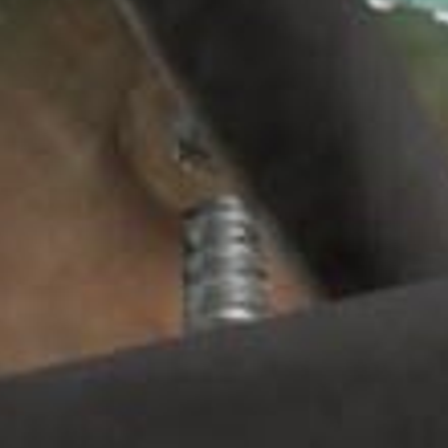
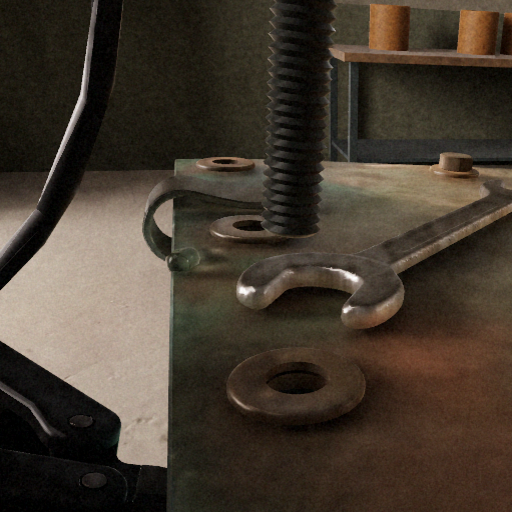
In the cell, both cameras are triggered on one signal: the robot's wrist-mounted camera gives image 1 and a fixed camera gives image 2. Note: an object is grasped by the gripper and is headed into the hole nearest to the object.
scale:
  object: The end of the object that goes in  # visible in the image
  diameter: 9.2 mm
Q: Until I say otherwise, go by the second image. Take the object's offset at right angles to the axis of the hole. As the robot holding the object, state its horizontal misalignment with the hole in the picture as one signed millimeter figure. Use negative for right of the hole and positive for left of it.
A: +2 mm
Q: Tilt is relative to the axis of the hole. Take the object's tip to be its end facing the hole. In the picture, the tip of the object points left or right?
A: left
